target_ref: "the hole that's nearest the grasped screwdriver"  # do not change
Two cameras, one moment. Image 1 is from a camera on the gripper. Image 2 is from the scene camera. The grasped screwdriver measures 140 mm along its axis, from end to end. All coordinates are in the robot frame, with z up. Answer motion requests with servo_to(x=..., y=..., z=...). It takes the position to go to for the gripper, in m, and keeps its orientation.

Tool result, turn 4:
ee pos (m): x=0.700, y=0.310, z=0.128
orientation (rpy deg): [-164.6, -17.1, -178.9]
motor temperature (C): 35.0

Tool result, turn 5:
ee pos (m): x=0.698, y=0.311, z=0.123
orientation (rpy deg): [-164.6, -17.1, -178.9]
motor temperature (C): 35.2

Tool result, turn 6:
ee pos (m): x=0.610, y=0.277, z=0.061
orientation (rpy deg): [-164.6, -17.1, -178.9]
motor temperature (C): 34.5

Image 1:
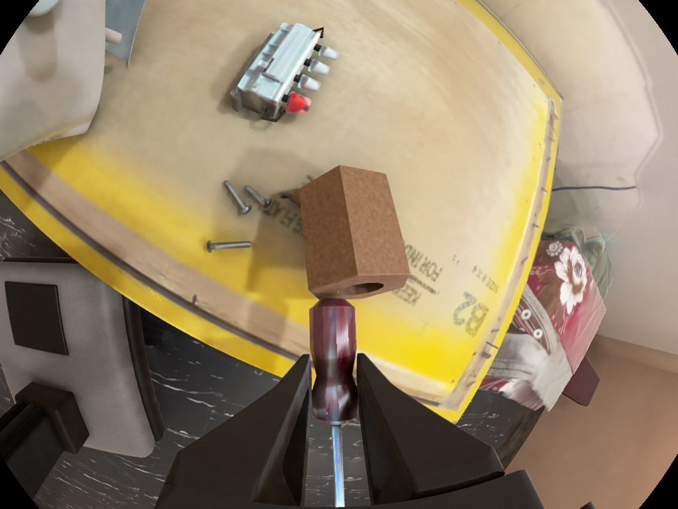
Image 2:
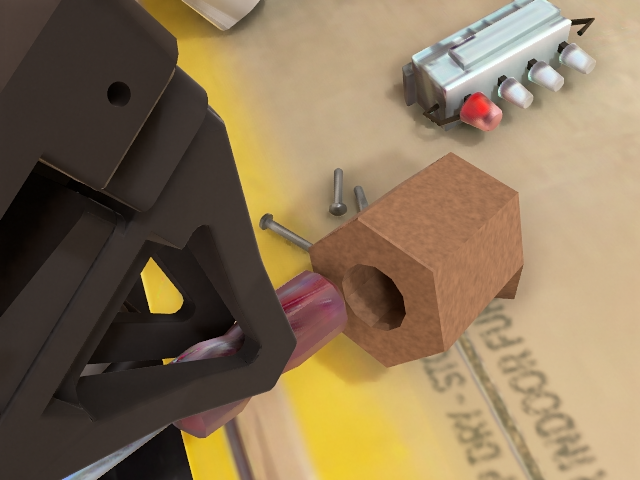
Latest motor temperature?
34.5 C
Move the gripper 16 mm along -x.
servo_to(x=0.594, y=0.277, z=0.061)
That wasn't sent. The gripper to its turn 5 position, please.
servo_to(x=0.698, y=0.311, z=0.123)
